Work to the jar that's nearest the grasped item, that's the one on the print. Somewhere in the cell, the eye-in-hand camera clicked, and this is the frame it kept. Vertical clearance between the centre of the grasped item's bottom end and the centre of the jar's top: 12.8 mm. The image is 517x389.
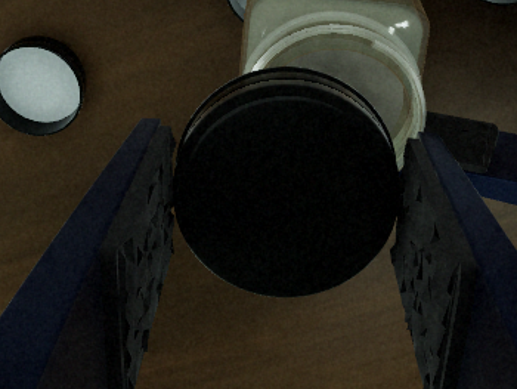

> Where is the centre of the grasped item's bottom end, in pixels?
(286,173)
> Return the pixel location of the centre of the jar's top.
(334,124)
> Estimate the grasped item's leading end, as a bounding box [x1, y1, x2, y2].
[176, 65, 395, 272]
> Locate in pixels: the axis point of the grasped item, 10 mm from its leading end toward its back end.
(286,193)
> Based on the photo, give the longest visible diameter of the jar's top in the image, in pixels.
179
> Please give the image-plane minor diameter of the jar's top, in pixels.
158
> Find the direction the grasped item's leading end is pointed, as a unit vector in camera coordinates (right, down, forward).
[-0.05, -0.39, 0.92]
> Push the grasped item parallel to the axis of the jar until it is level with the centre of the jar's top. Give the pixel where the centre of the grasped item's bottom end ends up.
(286,141)
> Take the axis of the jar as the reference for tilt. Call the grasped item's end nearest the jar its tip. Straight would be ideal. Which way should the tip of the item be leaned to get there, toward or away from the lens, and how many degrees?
Toward the lens, 10°
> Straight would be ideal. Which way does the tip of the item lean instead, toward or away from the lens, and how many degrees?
Away from the lens, 10°
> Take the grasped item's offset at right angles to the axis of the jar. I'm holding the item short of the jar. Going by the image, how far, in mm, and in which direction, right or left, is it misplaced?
9.7 mm, left
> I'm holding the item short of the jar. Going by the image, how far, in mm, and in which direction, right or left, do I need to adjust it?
9.7 mm, right
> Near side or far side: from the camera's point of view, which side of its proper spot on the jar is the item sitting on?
Far side
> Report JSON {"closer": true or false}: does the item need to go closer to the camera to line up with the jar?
{"closer": true}
